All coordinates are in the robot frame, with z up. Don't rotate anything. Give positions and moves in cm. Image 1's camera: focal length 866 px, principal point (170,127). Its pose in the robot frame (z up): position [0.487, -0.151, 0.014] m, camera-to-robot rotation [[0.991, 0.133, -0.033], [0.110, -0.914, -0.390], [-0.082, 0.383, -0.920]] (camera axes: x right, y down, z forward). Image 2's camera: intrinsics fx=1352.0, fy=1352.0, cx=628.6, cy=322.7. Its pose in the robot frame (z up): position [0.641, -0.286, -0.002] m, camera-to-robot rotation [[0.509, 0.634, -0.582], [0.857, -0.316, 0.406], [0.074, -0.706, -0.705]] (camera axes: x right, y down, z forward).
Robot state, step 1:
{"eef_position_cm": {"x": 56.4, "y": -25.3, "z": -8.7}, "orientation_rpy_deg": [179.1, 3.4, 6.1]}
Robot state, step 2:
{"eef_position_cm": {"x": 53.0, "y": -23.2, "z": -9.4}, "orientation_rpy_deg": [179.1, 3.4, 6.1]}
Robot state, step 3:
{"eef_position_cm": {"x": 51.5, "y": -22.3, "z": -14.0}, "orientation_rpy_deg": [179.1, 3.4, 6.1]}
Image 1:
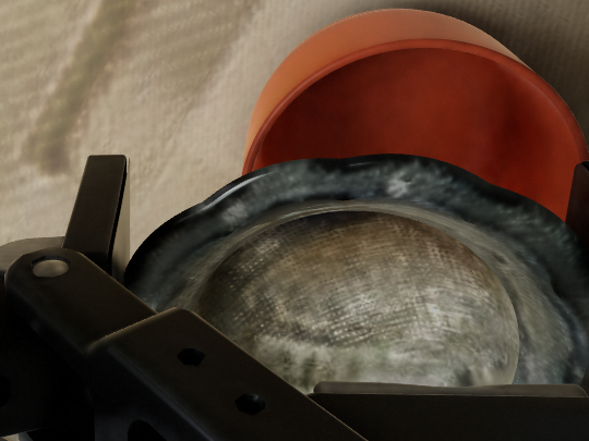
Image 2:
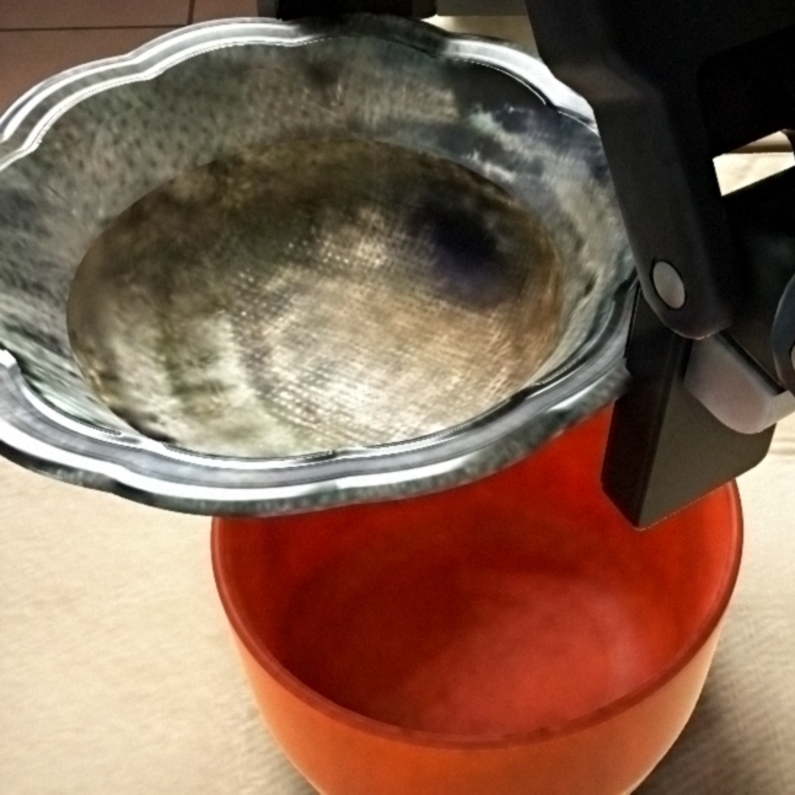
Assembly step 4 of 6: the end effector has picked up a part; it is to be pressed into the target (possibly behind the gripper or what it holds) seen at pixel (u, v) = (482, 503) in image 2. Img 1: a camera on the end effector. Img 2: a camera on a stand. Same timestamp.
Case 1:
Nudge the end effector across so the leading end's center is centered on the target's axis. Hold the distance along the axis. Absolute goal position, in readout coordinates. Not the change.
{"x": 52.9, "y": -20.8, "z": -14.0}
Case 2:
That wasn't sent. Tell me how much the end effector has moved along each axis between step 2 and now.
{"x": -1.5, "y": 0.9, "z": -4.6}
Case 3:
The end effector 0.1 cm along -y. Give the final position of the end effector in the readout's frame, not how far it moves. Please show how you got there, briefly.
Now at {"x": 51.5, "y": -22.3, "z": -14.0}
Move by {"x": 0.0, "y": -0.1, "z": 0.0}
x: 51.5 + 0.0 = 51.5
y: -22.3 - 0.1 = -22.4
z: -14.0 + 0.0 = -14.0
Final answer: {"x": 51.5, "y": -22.4, "z": -14.0}
